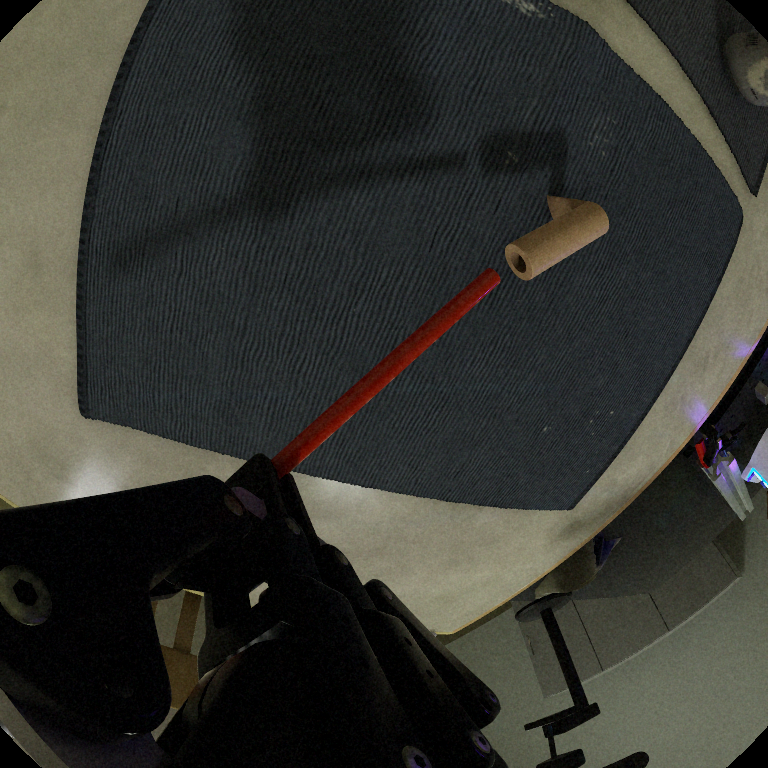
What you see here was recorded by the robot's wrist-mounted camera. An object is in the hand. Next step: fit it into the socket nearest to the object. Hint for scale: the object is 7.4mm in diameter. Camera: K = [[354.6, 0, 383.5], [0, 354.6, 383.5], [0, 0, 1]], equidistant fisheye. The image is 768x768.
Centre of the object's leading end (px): (493, 275)
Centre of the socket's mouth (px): (518, 262)
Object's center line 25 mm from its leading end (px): (449, 314)
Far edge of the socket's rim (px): (513, 265)
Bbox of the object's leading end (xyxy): [485, 267, 500, 283]
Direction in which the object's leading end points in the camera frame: [0.74, -0.66, 0.13]
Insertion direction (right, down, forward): [0.84, -0.54, 0.02]
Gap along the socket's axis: 12.6 mm
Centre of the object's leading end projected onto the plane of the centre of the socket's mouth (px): (517, 261)
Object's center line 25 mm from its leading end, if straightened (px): (440, 307)

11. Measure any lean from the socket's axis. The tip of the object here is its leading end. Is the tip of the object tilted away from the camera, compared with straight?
Yes

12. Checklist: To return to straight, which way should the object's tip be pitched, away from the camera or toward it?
The tip should be pitched 7° toward the camera.

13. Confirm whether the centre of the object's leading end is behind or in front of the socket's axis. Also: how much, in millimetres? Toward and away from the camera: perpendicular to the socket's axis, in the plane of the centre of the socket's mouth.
Behind, 0.4 mm

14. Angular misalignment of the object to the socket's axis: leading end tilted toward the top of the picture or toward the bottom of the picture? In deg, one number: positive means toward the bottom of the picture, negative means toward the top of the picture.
-9

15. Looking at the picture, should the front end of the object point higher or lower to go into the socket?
lower
